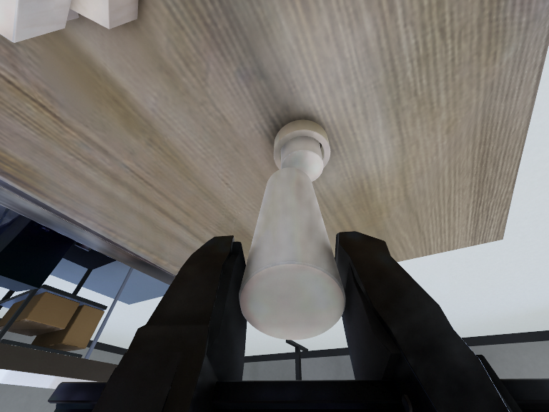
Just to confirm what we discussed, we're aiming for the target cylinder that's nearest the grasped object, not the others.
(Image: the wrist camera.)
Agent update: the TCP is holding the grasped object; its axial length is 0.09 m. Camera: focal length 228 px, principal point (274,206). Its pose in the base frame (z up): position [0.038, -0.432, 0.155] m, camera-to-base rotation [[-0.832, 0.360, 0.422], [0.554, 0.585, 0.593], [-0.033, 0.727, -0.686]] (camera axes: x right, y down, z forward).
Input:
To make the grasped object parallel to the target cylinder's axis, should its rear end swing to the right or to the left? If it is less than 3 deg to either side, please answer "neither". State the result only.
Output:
neither

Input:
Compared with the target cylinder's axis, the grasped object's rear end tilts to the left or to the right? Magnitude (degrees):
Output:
1 deg right

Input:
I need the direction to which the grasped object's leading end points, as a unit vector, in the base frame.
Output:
[0.19, 0.32, -0.93]

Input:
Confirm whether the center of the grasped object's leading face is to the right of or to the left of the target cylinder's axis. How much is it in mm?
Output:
8.9 mm left

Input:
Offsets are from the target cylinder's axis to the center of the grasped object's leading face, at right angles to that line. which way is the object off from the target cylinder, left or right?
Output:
left

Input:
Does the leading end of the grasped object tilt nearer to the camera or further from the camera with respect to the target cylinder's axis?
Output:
Further

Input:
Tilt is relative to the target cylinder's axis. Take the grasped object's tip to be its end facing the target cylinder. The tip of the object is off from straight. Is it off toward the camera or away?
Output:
away

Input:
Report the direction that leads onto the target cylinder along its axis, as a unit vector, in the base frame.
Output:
[0.00, 0.00, -1.00]

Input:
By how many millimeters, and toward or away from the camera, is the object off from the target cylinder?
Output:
2.4 mm away from the camera.

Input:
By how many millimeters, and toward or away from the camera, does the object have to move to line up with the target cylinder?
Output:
2.4 mm toward the camera.

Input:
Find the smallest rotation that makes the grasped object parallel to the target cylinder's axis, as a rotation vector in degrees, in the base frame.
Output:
[-19, 11, 0]

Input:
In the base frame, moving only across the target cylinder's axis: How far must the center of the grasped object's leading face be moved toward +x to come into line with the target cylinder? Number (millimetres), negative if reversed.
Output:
-9.0
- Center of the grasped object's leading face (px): (289,190)
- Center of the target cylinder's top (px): (302,168)
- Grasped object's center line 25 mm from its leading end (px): (289,206)
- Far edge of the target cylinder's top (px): (302,184)
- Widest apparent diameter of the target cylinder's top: 43 px
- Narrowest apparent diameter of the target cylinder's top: 34 px
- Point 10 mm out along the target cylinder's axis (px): (302,178)
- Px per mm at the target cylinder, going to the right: 1.5
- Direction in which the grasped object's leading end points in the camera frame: [0.05, -0.42, 0.91]
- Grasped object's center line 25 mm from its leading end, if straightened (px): (289,220)
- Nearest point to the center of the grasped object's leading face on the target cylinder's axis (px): (303,186)
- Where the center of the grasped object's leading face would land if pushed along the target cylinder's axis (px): (289,172)
